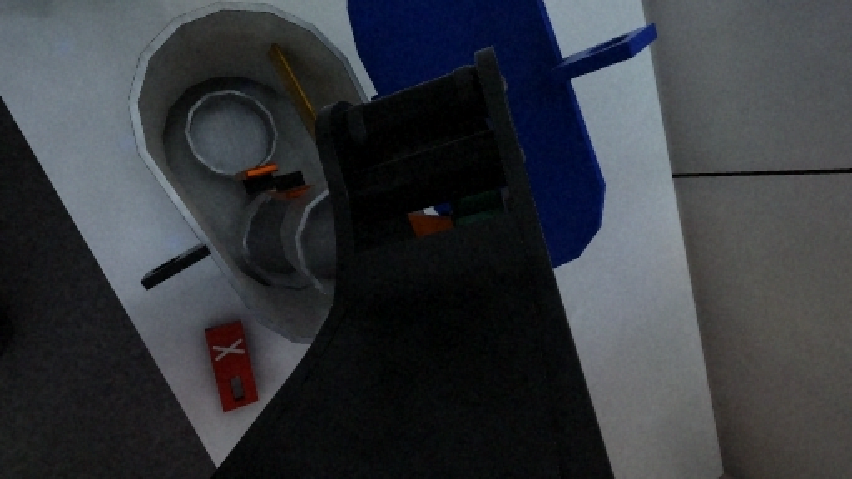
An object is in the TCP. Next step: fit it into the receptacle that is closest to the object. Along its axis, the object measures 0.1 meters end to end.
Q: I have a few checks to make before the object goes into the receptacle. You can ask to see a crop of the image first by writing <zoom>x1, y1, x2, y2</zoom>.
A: <zoom>180, 100, 430, 350</zoom>
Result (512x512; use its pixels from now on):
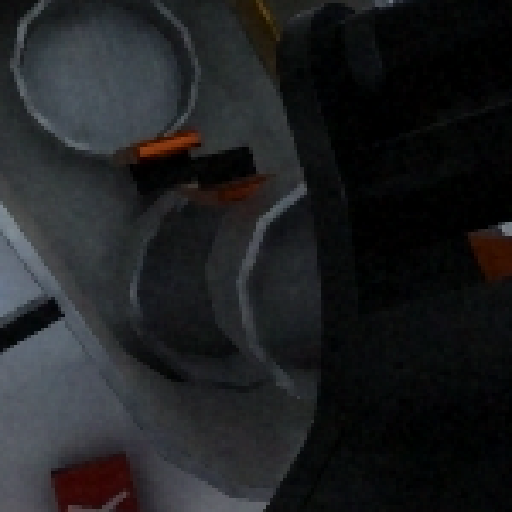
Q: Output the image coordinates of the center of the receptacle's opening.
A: (242, 288)
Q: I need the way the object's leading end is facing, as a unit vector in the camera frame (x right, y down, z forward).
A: [-0.45, -0.09, 0.89]
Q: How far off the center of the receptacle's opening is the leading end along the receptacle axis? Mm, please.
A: Can't tell exactly when looking along the axis: roughly 51 to 78 mm. A side view would help.
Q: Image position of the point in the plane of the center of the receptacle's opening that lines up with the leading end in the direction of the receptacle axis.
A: (260, 257)
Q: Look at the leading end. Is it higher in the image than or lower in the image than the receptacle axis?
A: higher
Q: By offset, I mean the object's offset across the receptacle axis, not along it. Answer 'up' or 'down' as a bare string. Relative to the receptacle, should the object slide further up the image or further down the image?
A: down
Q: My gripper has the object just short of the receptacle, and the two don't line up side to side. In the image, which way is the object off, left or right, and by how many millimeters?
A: Right, 5.2 mm
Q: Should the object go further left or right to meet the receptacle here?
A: left
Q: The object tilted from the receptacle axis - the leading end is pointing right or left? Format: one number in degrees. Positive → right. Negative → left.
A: 0
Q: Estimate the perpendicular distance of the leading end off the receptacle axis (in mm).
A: 10.1 mm
